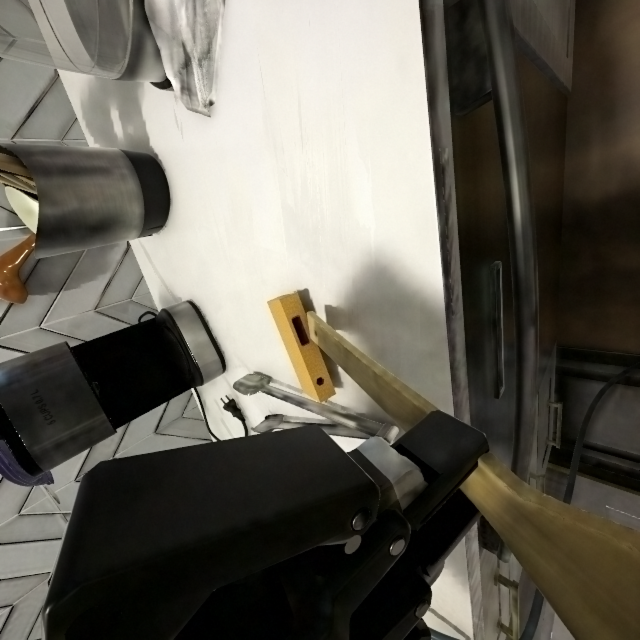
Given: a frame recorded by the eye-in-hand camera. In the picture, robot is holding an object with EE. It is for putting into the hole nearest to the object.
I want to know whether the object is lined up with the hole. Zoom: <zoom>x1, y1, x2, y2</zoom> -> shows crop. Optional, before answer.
<zoom>270, 270, 380, 380</zoom>
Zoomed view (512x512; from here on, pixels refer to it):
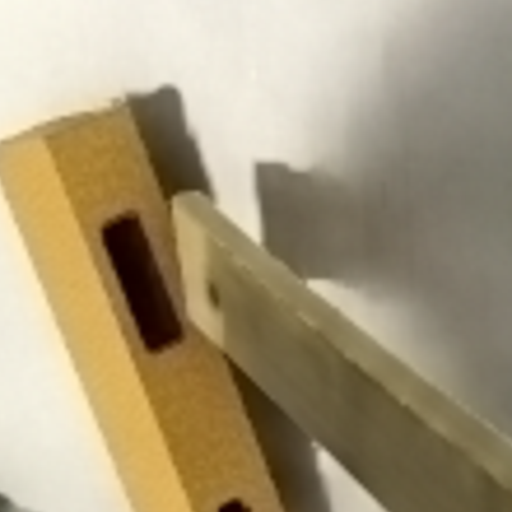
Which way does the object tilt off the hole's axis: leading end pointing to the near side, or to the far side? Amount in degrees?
3 deg to the far side
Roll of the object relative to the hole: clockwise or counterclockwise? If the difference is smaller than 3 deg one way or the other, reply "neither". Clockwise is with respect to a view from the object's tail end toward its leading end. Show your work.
Across its leading end, its midline runs from (177, 257) to (208, 250)
Matched to the hole, that would run from (178, 259) to (208, 247)
So it's rolled about 9° clockwise
Answer: Clockwise
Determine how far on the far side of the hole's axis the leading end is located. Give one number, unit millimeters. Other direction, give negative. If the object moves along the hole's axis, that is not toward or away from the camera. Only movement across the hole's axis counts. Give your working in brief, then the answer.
Leading end at (193, 253), hole at (142, 283)
Gap along the axis ≈ 12.5 mm
Pushed straight in, it lands at (168, 252)
Its miss has a component of 23.1 px to the far side
Scale that way ≈ 4.64 px/mm
Offset = 23.1 / 4.64 = 5.0 mm
Answer: 5.0
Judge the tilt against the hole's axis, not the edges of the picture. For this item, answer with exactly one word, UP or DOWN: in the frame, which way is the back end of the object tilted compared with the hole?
DOWN
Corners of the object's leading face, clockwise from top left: (168, 195), (200, 188), (216, 310), (186, 317)
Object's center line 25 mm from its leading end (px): (236, 291)
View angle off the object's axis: 24 deg
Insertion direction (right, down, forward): [-0.42, -0.02, 0.91]
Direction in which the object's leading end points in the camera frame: [-0.33, -0.25, 0.91]
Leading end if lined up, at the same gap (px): (165, 286)
